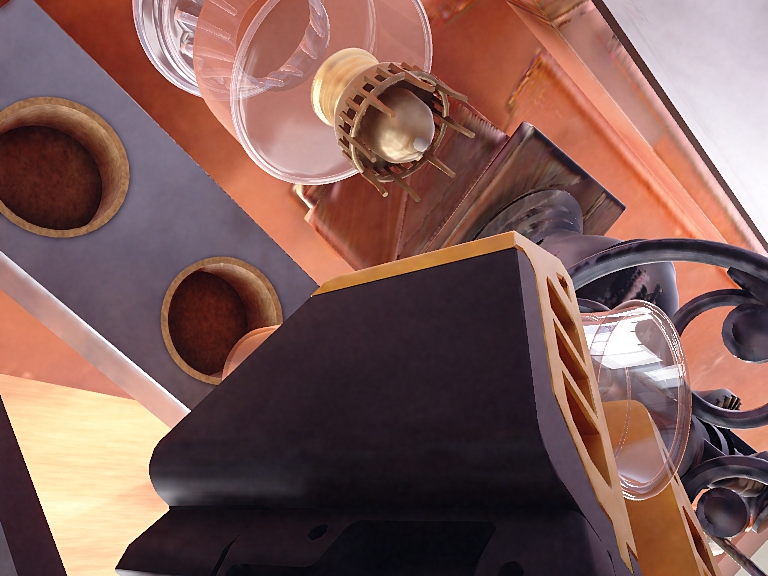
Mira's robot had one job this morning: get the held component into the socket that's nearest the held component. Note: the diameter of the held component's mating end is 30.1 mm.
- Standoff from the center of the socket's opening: 17.4 mm

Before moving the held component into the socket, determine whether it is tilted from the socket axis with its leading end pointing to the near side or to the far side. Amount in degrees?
Near side, 9.1 degrees

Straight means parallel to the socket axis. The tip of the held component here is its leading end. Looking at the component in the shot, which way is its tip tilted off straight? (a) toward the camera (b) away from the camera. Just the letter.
a

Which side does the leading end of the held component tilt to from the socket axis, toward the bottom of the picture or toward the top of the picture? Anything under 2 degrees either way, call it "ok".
ok
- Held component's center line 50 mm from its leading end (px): (402, 387)
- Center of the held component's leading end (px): (268, 380)
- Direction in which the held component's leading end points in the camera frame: [-0.68, 0.06, 0.73]
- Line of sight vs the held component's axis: 34.4 degrees
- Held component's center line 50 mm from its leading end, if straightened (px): (372, 384)
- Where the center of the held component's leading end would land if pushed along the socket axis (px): (241, 379)
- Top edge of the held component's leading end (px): (267, 326)
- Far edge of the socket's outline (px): (276, 319)

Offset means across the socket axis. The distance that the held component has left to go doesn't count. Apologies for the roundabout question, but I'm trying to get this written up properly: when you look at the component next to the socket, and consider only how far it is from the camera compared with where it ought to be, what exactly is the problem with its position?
It's too far from the camera

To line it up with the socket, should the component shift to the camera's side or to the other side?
the camera's side
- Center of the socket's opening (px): (224, 320)
